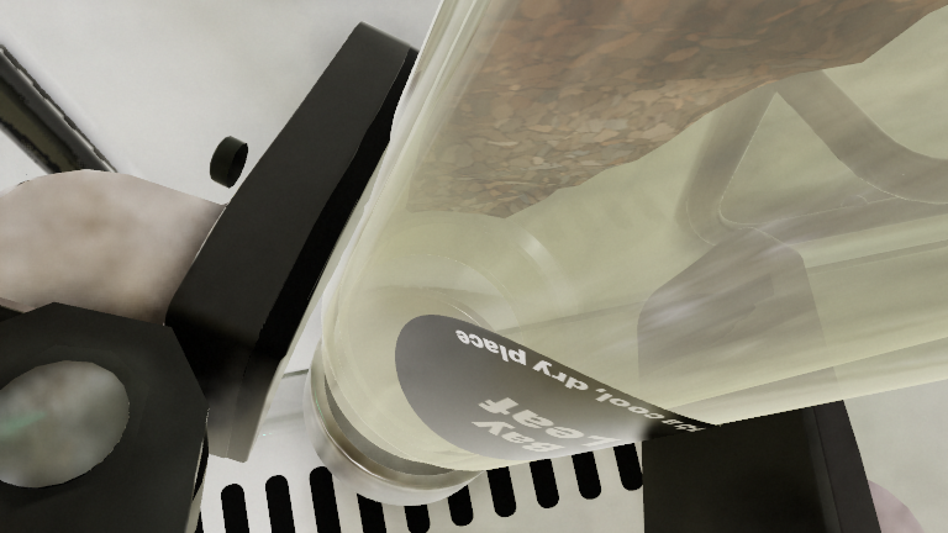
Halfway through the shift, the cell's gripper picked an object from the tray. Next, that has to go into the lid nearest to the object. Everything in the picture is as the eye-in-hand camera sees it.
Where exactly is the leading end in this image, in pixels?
x=434, y=346

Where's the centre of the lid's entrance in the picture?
x=422, y=376

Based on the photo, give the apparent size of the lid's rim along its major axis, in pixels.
192

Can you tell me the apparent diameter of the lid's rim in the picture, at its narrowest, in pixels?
172

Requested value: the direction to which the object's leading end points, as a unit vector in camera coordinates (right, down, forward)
[-0.38, 0.39, 0.84]

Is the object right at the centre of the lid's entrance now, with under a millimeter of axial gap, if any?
No

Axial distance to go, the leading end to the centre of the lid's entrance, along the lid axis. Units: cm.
1.85 cm

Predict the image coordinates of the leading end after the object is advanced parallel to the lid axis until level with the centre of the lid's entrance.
x=407, y=389

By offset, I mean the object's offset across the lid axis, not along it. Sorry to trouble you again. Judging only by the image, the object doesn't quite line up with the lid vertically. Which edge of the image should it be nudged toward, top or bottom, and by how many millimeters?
Top, 3.2 mm

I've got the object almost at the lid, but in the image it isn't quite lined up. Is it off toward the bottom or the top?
bottom

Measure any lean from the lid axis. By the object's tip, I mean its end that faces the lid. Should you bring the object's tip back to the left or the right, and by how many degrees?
The right, 2°

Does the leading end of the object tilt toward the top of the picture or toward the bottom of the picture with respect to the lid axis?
Up

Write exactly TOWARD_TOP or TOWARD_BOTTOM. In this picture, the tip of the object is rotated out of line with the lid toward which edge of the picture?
TOWARD_TOP
